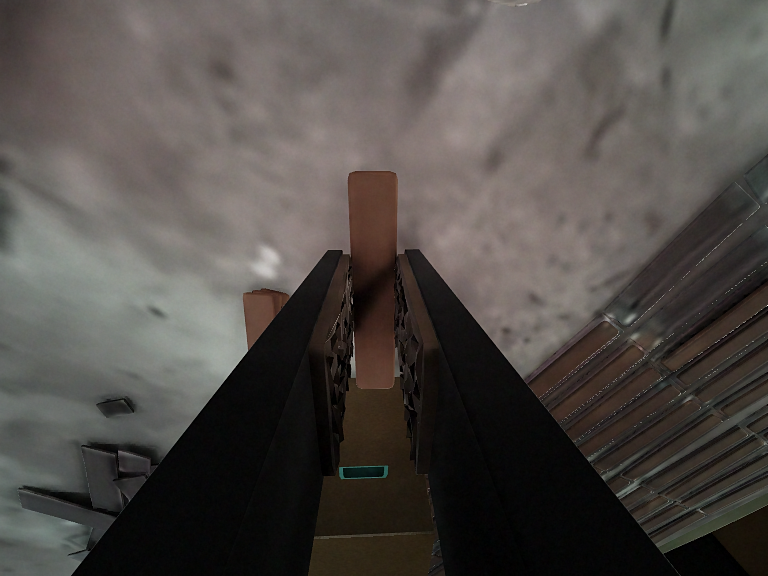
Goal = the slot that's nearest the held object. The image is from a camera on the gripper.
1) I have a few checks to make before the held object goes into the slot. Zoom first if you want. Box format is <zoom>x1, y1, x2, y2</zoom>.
<zoom>260, 240, 580, 560</zoom>
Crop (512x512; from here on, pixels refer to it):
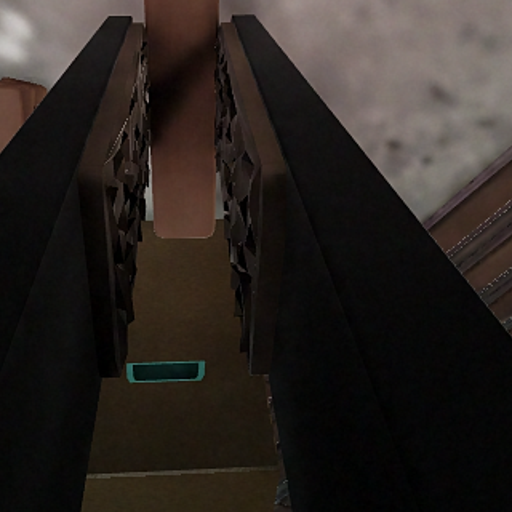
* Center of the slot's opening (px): (165, 371)
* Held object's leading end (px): (184, 238)
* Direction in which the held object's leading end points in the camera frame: [0.00, 0.93, 0.37]
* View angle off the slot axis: 32°
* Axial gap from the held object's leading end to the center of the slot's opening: 33.2 mm
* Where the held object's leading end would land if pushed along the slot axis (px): (183, 345)
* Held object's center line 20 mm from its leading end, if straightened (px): (185, 156)
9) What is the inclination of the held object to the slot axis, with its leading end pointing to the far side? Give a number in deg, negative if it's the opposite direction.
-4
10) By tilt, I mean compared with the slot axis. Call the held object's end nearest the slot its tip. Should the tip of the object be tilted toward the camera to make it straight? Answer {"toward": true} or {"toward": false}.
{"toward": false}
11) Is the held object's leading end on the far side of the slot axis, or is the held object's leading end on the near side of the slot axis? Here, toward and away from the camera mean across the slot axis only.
Far side
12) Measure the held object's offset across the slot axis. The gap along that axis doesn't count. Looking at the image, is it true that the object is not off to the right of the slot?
No
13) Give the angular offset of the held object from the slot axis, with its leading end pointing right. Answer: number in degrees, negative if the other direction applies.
+1
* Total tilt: 4°
